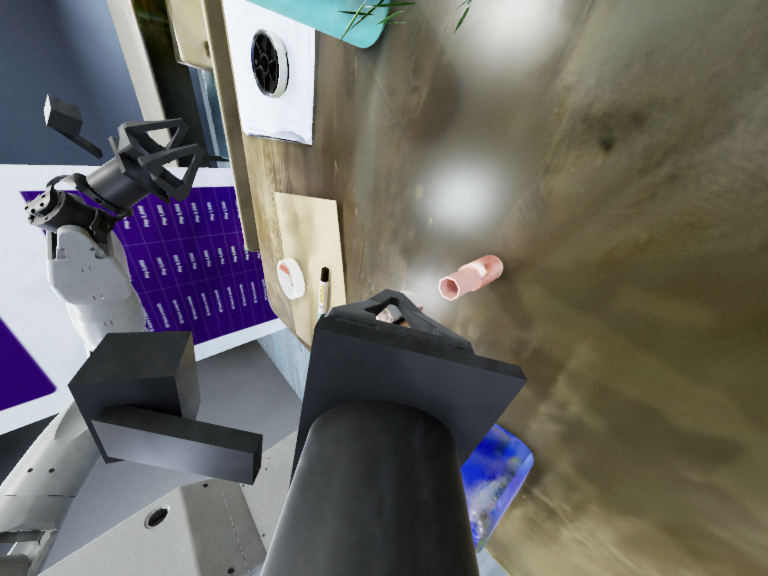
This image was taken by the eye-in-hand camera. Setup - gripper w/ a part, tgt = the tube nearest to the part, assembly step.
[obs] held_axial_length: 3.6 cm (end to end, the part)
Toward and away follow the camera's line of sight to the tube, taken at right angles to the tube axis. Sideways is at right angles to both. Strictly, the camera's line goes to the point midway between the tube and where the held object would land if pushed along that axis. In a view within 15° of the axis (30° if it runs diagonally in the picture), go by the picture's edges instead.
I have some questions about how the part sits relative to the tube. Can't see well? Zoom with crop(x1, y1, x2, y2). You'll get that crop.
crop(360, 250, 500, 390)
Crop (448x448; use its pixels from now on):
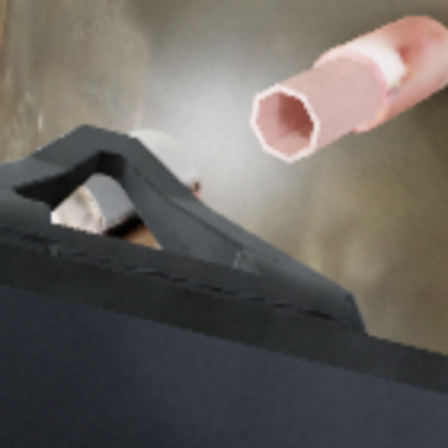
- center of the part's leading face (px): x=156, y=180
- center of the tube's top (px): x=283, y=123
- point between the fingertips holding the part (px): x=99, y=188
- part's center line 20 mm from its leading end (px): x=104, y=205
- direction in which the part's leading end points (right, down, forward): [0.65, -0.22, 0.73]
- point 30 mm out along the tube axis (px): x=212, y=159
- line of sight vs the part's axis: 39.8 deg
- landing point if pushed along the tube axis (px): x=243, y=137

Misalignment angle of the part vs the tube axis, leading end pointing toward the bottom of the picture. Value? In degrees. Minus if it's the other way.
0.6

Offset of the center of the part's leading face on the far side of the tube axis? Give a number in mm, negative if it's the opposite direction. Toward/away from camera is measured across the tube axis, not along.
14

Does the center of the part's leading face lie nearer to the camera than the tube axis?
no

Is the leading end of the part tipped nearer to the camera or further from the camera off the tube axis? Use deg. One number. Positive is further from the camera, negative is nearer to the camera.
7.5

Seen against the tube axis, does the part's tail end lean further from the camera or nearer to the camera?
nearer
